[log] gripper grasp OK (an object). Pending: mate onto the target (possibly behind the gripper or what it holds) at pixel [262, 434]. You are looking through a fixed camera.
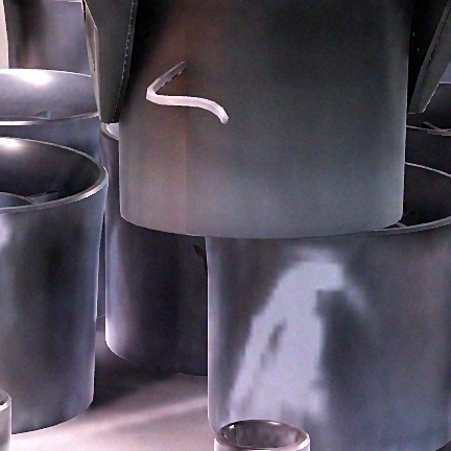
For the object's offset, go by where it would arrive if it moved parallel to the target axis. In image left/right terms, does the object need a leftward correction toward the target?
No

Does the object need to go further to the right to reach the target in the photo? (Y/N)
Y

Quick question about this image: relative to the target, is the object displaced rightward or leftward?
It's displaced leftward.

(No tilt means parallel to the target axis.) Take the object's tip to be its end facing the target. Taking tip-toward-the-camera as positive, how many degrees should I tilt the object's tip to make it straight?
-6 degrees

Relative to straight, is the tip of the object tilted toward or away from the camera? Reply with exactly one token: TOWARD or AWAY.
TOWARD

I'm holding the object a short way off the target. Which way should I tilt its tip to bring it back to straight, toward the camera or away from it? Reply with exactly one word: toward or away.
away

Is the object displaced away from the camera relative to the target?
Yes

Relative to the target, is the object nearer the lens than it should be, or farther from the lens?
Farther
